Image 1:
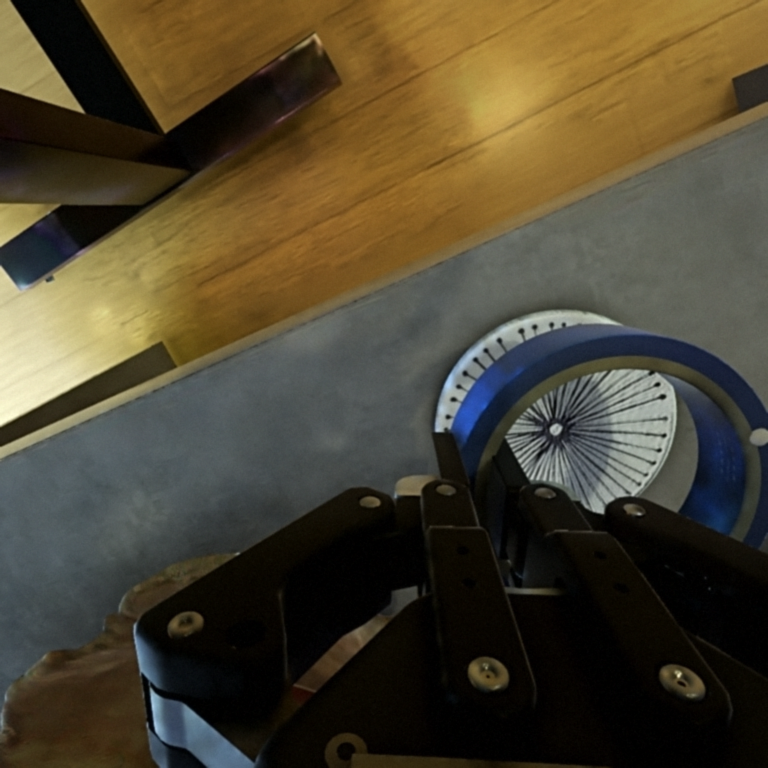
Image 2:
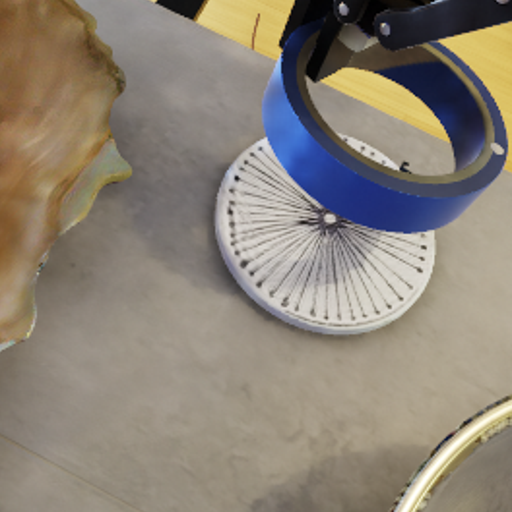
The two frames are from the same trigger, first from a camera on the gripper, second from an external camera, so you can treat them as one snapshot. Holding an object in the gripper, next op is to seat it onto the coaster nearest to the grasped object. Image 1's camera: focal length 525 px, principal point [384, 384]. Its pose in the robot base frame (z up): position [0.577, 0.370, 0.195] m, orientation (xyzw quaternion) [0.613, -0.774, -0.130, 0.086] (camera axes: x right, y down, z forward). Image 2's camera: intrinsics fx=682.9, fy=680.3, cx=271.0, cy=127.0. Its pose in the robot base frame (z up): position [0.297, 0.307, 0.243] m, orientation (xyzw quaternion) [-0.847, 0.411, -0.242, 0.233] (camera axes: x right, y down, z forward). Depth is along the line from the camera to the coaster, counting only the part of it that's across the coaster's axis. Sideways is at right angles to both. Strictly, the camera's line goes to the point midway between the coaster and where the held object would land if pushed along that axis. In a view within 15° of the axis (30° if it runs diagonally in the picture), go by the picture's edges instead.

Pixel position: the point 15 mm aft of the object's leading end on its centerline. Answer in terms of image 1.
[603, 481]
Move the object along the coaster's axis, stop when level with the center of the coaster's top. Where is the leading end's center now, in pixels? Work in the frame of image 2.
[334, 199]
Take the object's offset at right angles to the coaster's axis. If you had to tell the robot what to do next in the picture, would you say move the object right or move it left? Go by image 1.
I'd say move it right.
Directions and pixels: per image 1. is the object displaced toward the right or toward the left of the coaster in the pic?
toward the left
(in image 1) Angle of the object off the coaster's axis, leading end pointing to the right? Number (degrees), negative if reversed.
-1
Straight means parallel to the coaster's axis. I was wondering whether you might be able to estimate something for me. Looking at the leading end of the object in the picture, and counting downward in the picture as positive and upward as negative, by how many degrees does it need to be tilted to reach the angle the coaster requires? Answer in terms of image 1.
-6°
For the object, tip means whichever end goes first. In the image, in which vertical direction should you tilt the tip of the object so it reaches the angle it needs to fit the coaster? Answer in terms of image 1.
Up
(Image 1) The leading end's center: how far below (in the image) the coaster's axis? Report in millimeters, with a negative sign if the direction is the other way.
-10
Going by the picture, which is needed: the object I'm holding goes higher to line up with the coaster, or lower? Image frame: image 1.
lower
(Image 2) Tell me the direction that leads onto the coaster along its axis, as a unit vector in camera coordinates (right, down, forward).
[-0.22, 0.59, 0.77]
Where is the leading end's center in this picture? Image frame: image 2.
[371, 134]
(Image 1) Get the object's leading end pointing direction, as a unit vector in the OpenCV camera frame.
[0.01, -0.21, 0.98]
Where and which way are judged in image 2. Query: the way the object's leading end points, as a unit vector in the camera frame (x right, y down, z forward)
[-0.30, 0.62, 0.72]
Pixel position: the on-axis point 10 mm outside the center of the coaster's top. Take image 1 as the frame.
[562, 440]
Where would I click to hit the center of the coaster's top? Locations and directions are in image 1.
[555, 430]
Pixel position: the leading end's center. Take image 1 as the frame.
[585, 463]
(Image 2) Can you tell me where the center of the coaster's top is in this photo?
[329, 219]
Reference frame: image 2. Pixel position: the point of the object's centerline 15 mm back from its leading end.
[387, 111]
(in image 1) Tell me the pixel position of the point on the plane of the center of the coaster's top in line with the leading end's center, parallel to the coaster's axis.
[544, 409]
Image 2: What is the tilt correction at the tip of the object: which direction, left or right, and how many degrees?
Right, 3°
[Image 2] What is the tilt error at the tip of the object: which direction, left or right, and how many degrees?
Left, 3°
